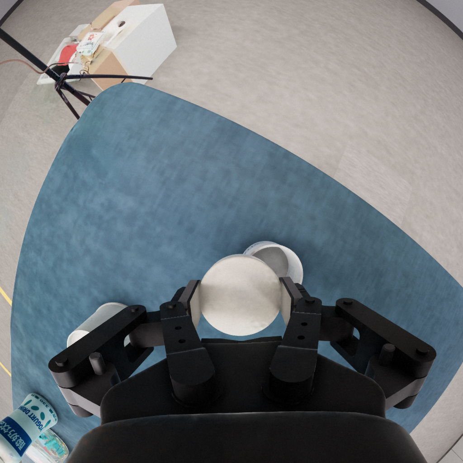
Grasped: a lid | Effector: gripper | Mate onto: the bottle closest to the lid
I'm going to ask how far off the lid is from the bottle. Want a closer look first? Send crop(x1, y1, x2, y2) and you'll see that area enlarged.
crop(160, 150, 350, 340)
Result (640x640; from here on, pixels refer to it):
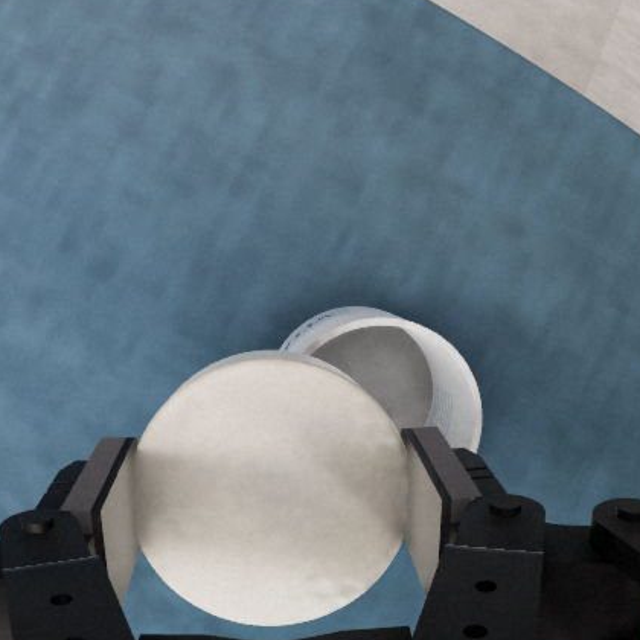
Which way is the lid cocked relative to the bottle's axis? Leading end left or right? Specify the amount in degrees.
right, 0.7°
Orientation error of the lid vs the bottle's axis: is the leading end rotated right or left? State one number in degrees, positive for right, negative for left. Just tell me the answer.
0.7
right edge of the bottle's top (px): (483, 421)
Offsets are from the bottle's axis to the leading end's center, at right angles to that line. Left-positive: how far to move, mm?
-24.9 mm
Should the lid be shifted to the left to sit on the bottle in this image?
No
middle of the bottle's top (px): (379, 424)
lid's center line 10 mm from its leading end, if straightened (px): (271, 485)
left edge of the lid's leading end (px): (145, 471)
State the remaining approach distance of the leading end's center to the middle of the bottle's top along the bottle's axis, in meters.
Unclear when looking along the axis: about 0.0040 to 0.0230 m. A side view would settle it.
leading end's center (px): (270, 473)
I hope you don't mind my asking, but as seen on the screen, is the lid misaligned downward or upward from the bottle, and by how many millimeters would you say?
Downward, 8.2 mm
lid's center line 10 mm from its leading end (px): (270, 486)
